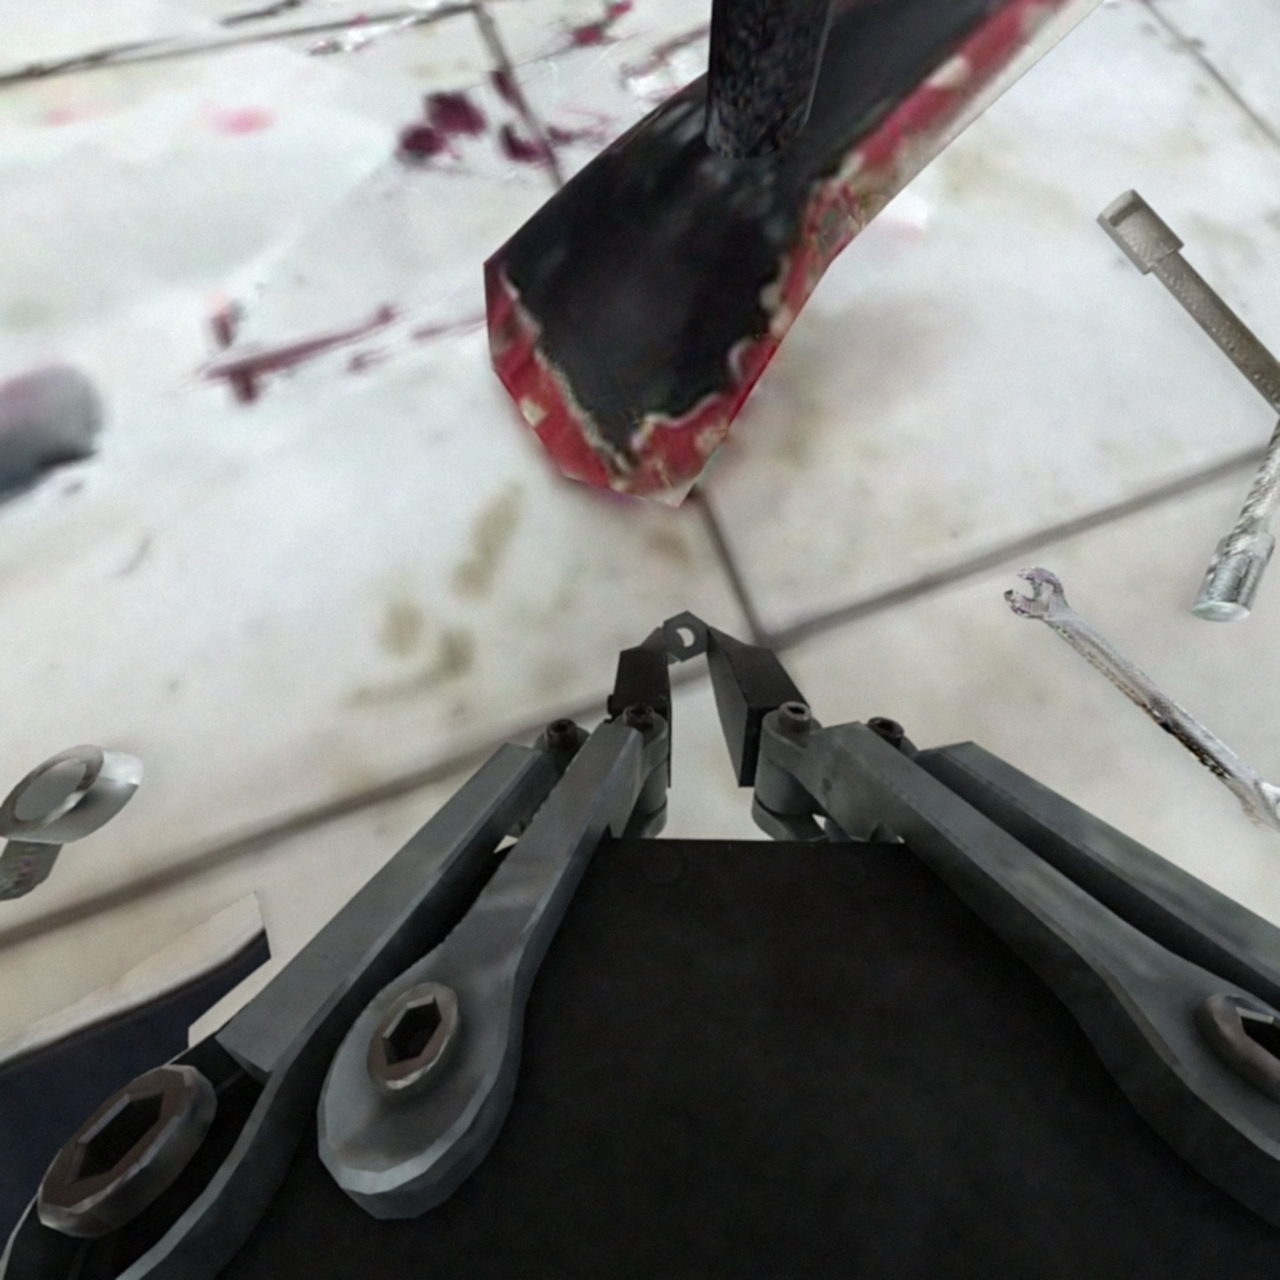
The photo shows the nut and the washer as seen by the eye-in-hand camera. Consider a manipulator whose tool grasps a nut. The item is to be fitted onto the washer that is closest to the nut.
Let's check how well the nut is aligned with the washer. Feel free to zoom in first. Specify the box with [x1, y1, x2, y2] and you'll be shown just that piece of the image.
[610, 590, 720, 700]
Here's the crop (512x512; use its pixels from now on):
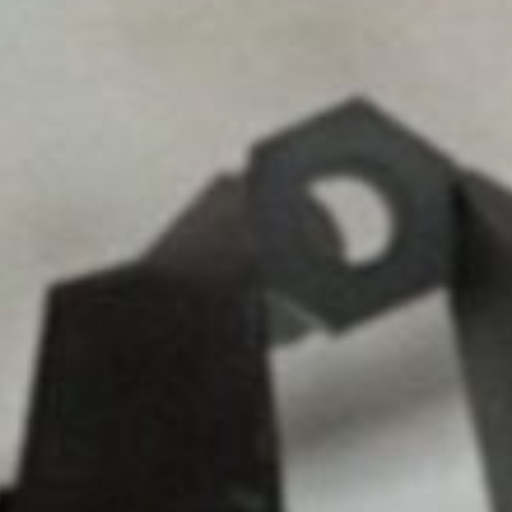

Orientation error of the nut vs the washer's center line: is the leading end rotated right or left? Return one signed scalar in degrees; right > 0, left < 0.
+4

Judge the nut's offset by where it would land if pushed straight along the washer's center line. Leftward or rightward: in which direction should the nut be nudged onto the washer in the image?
Leftward

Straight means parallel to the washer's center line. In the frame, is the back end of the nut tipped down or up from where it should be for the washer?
down

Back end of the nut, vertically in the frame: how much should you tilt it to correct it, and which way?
5°, up

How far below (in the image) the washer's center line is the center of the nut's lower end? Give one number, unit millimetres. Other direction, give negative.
+2.1

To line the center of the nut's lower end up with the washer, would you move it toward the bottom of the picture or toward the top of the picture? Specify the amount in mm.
up, 2.1 mm
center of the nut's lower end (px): [341, 225]
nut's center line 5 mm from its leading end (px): [347, 217]
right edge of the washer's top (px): [349, 260]
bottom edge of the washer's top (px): [261, 349]
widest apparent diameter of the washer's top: 179 px
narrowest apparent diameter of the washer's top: 174 px
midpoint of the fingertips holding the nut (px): [341, 200]
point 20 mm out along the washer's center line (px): [285, 212]
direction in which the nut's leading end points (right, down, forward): [0.03, 0.12, 0.99]

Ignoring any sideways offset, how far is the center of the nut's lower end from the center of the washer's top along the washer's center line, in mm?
Unclear when looking along the axis: roughly 20 to 37 mm. A side view would help.
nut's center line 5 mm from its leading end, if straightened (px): [351, 211]
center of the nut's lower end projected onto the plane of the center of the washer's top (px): [299, 283]
